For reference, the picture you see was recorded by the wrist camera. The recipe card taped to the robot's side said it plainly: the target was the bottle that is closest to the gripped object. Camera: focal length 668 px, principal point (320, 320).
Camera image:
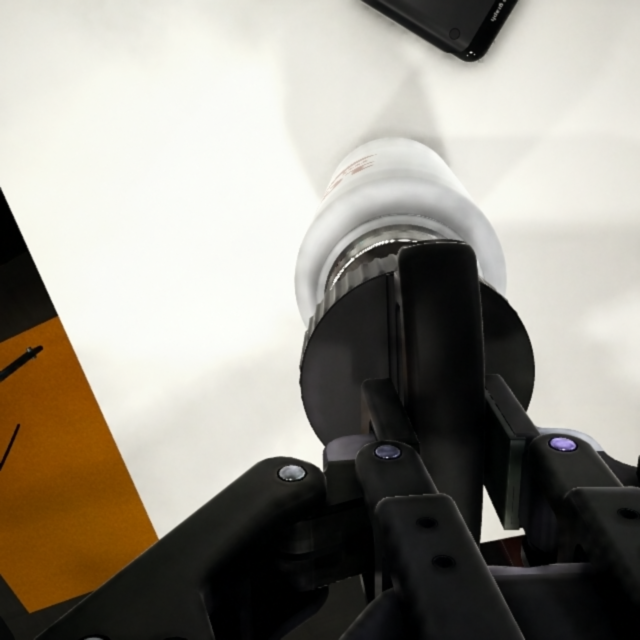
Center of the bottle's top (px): (402, 312)
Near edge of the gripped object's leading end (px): (397, 252)
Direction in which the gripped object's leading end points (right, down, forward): [-0.01, -0.31, 0.95]
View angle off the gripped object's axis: 22°
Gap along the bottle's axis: 38.2 mm
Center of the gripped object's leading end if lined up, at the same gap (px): (405, 351)
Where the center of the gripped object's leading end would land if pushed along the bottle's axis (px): (403, 315)
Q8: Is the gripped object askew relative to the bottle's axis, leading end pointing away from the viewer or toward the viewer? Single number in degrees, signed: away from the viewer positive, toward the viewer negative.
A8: 1
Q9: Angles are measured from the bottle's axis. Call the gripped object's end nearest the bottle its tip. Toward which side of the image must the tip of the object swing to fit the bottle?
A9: Right
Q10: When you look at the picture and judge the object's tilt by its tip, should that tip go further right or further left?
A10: The tip should go further right.
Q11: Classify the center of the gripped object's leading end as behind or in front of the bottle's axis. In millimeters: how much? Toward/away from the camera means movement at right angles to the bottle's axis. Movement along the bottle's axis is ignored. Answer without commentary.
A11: Behind, 1.3 mm
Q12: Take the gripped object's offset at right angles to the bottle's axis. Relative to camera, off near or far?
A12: Far
